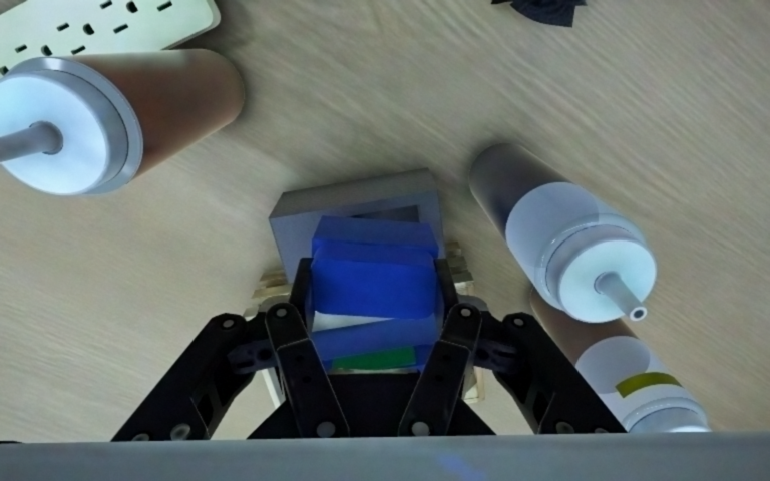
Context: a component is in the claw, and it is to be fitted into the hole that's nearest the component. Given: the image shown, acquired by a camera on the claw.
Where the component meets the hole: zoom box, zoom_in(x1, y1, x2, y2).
zoom_in(240, 140, 460, 360)
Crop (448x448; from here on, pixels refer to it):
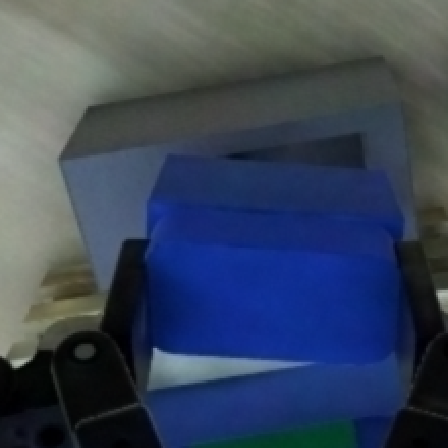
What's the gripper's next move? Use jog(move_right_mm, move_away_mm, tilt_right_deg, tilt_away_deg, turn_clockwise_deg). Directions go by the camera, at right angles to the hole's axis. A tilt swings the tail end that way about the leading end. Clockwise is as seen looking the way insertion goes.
jog(0.2, 5.2, 1, 5, -15)
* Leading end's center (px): (273,213)
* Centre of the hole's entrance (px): (273,194)
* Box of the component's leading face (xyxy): [162, 153, 387, 269]
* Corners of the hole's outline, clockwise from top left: (163,165), (366,131), (379,222), (186,254)
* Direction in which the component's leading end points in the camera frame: [-0.02, -0.35, 0.94]
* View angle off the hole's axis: 25°
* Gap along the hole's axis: 24.3 mm
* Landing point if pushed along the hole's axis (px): (272,179)
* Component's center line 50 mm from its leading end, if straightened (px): (274,306)
